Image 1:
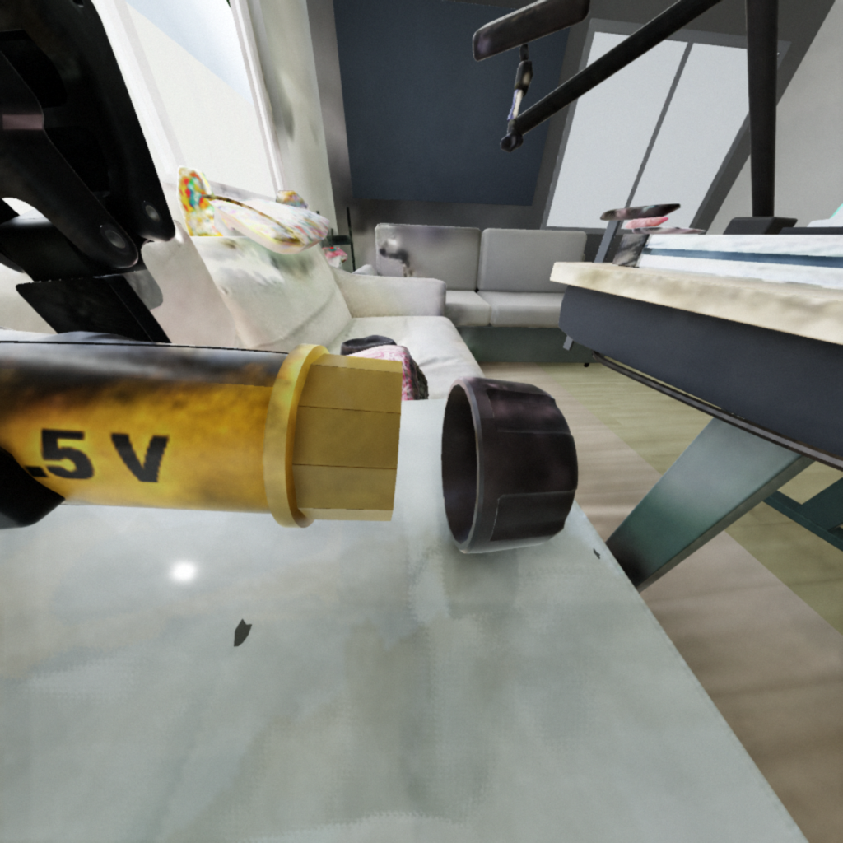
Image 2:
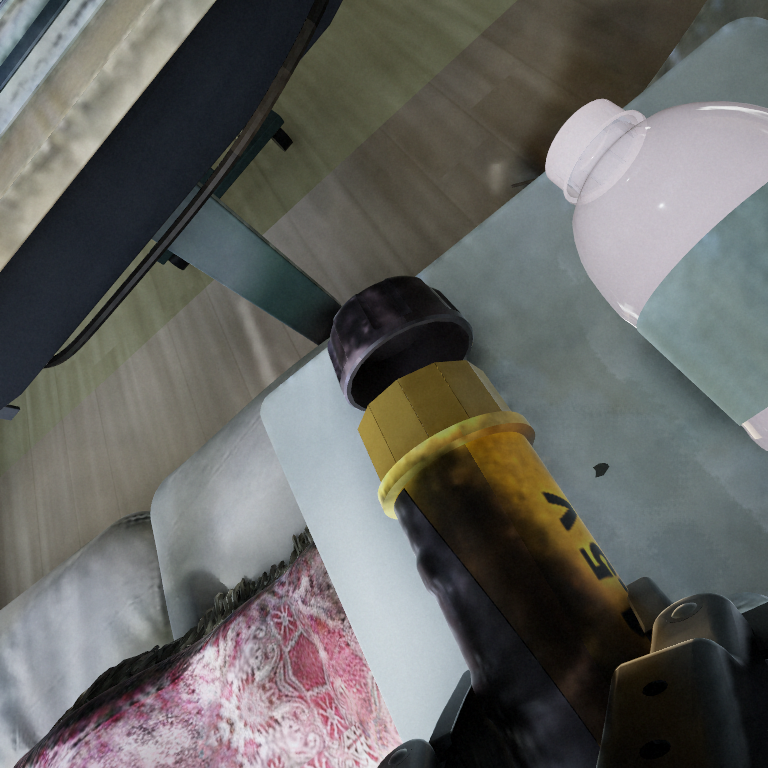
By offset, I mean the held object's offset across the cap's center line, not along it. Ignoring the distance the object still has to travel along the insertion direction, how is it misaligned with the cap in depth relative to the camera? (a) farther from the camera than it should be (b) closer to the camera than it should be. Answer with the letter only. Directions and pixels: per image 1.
b
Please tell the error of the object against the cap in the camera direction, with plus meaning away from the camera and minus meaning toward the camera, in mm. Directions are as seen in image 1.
-2.2 mm
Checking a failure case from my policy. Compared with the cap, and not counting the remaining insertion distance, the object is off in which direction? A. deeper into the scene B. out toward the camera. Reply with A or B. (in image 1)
B
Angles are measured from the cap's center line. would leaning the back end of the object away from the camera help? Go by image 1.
yes
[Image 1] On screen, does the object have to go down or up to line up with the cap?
Down
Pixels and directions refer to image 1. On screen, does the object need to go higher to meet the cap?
No
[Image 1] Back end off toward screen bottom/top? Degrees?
Toward screen top, 3°
